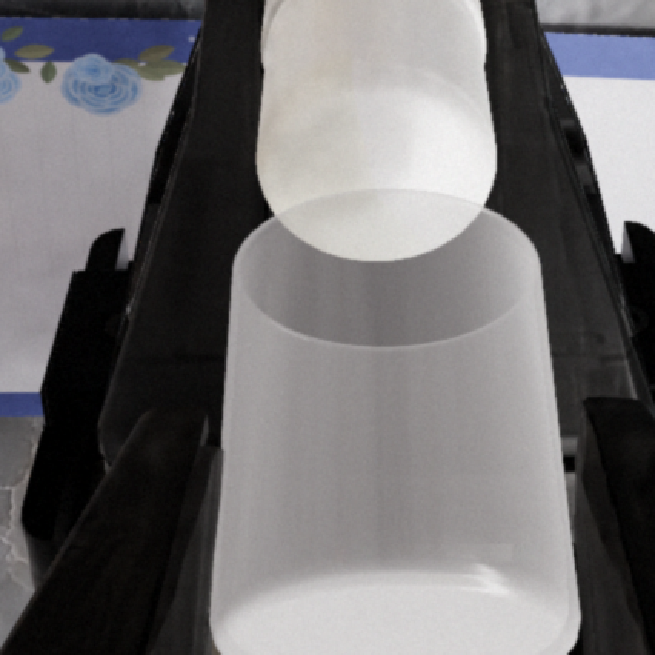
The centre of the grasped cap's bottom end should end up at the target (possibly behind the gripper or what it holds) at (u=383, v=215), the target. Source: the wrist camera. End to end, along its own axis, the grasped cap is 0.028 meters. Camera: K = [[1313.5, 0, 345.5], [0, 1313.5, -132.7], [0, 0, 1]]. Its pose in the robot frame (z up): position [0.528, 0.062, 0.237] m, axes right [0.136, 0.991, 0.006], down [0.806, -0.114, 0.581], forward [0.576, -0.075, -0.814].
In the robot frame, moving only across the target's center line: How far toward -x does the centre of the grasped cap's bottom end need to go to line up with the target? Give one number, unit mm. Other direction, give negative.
-8.1
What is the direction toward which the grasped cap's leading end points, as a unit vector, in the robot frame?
[-0.12, 0.02, -0.99]
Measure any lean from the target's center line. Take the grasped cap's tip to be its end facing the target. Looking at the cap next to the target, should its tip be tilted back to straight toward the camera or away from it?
Its tip should be tilted back away from the camera.
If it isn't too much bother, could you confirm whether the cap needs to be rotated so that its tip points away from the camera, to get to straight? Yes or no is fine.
Yes
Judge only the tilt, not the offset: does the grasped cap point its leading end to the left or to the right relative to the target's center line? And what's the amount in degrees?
right, 0.6 degrees
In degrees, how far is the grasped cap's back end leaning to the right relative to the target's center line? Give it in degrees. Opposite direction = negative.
-0.6
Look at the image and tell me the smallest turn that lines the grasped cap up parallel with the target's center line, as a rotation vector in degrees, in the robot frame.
[-1, -7, 0]
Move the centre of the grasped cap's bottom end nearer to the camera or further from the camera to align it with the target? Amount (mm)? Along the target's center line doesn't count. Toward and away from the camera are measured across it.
further, 8.1 mm
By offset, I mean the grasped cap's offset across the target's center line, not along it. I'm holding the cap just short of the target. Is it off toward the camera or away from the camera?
It's off toward the camera.
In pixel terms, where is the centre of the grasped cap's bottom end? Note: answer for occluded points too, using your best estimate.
(386, 275)
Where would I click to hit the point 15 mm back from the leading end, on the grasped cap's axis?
(390, 456)
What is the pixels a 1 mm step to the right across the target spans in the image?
10.6
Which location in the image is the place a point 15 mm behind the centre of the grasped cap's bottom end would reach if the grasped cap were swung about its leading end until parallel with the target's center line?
(392, 444)
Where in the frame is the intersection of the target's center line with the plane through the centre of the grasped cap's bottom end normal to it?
(387, 334)
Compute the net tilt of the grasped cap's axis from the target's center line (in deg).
6.9 degrees
